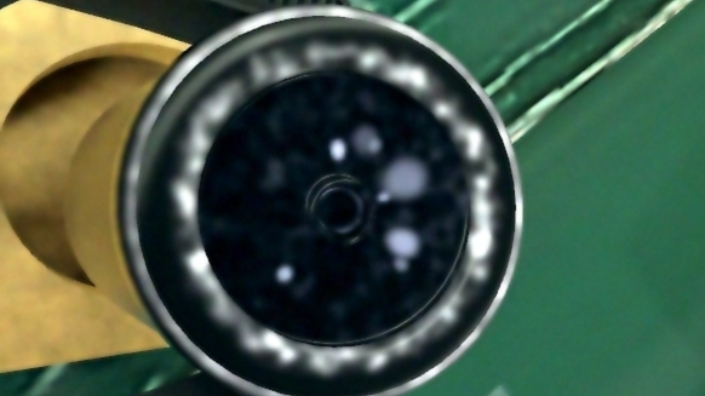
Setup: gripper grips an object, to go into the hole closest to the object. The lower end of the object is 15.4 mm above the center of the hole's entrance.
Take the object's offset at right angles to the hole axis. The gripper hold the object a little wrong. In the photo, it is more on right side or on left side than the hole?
Right side
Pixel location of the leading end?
[209, 207]
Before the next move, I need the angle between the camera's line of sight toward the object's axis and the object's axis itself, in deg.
11.5°
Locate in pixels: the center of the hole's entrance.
[148, 173]
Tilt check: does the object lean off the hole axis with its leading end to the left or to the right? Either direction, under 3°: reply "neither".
neither
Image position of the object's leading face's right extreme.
[336, 205]
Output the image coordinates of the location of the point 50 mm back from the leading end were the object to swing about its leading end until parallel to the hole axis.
[261, 211]
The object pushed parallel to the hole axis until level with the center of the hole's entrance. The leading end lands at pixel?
[197, 206]
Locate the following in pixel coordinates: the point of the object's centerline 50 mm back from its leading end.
[264, 208]
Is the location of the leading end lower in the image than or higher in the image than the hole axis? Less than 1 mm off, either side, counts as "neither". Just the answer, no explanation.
lower
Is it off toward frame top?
No
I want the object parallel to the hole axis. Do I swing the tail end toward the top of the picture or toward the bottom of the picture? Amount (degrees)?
down, 0.7°
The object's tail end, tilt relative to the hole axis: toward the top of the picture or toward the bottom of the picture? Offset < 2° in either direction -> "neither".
neither
